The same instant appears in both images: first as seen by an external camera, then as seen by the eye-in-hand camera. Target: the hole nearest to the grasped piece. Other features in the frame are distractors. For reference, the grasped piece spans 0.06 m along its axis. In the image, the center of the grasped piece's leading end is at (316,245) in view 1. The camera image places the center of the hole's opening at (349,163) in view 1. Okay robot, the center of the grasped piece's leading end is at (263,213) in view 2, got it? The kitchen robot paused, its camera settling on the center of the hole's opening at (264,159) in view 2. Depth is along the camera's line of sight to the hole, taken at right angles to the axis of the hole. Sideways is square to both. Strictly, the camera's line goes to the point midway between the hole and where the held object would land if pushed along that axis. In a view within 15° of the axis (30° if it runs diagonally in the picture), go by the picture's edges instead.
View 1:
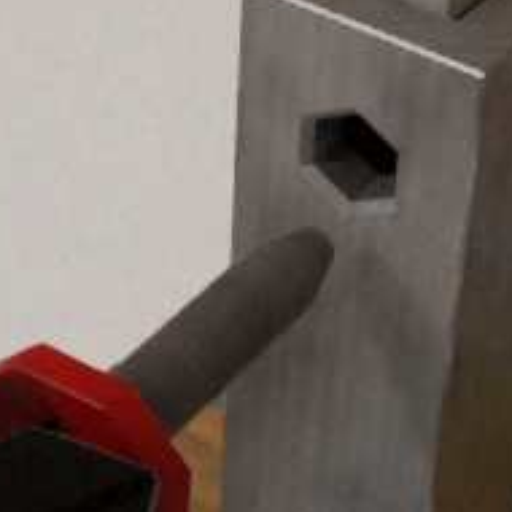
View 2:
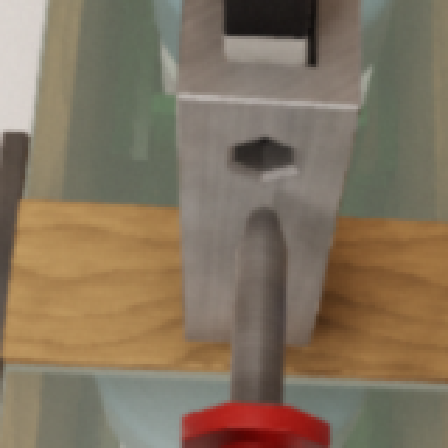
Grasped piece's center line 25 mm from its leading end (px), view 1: (106,437)
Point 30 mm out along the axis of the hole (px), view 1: (98,390)
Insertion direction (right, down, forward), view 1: [0.42, -0.50, 0.76]
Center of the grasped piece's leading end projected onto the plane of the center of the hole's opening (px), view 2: (264,180)
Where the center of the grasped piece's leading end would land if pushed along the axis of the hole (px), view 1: (349,214)
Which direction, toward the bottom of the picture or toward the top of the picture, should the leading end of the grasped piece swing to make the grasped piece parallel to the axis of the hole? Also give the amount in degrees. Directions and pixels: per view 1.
Up, 1 deg
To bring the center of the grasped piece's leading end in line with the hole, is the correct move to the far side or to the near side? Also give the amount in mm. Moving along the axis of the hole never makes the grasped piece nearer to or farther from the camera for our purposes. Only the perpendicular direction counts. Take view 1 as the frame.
Near side, 3.8 mm
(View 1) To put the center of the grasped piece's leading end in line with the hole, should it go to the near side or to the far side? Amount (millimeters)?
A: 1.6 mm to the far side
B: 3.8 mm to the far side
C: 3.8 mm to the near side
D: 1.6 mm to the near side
C
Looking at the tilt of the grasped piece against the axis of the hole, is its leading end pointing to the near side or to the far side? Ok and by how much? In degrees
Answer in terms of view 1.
0 deg
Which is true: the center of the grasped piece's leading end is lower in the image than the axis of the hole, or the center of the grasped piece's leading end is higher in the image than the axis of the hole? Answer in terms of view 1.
Lower
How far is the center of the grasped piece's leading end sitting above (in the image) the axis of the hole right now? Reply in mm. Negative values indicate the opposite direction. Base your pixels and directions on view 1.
-2.8
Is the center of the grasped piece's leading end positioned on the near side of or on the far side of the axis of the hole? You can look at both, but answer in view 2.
Far side
